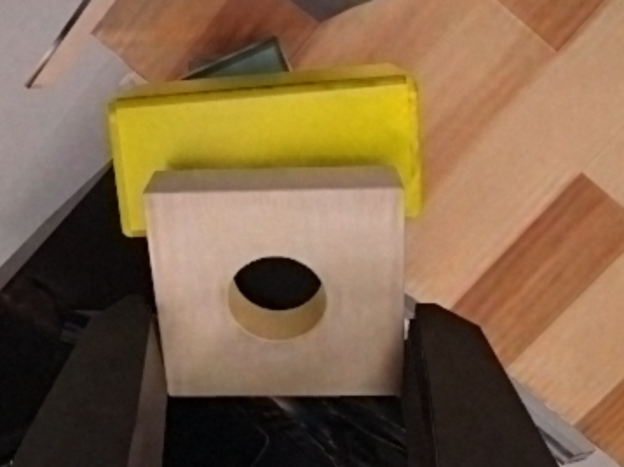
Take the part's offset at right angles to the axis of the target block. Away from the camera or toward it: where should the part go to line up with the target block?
Toward it
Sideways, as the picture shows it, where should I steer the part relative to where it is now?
Further left
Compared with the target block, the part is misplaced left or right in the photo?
Right
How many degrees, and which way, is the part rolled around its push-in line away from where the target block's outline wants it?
2.1° clockwise.
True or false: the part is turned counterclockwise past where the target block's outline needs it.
False
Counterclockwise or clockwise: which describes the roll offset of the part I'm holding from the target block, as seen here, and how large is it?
Clockwise, 2.1°.
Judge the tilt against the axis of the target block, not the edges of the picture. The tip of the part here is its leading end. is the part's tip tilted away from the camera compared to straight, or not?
no
